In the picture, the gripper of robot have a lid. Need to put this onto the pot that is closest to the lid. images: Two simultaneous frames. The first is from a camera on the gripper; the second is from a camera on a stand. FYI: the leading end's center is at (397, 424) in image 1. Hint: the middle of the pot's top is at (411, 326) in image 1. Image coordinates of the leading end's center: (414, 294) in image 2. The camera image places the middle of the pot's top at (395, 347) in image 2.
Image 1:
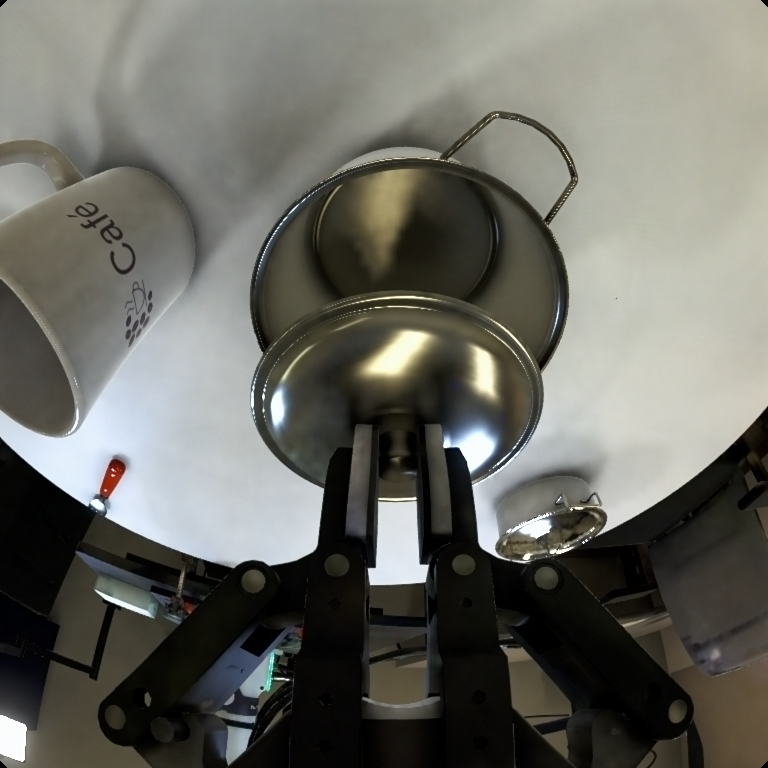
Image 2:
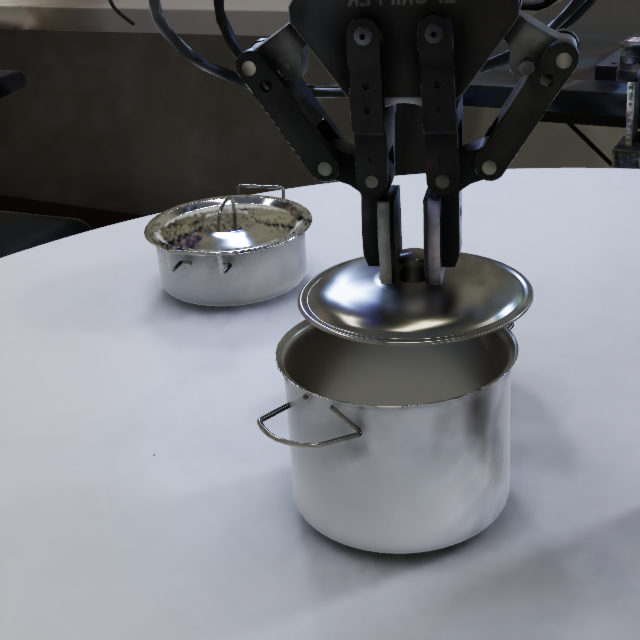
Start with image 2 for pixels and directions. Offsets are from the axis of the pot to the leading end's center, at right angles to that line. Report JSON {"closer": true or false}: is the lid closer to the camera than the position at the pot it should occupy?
{"closer": false}
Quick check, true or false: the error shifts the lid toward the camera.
False
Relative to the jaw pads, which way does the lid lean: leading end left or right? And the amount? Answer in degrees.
0 degrees
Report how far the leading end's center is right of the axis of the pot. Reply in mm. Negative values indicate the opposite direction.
8
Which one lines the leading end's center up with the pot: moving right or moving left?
left
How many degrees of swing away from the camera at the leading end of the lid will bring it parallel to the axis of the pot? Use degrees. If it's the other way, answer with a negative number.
0
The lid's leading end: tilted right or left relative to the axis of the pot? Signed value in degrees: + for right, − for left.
1
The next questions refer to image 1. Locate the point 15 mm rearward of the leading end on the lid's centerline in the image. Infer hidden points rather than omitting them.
(398, 461)
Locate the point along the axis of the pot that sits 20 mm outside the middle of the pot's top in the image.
(415, 370)
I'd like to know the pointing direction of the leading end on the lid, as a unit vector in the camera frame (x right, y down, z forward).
[0.01, -0.66, 0.75]
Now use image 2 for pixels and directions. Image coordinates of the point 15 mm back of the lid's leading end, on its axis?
(413, 261)
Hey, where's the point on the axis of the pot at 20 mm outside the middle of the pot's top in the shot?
(394, 301)
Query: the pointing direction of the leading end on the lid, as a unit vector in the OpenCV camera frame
[0.07, 0.91, 0.41]
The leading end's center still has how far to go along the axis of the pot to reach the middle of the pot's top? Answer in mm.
8 mm
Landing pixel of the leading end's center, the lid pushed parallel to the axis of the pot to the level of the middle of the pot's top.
(414, 313)
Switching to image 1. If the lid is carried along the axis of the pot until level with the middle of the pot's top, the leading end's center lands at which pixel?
(397, 406)
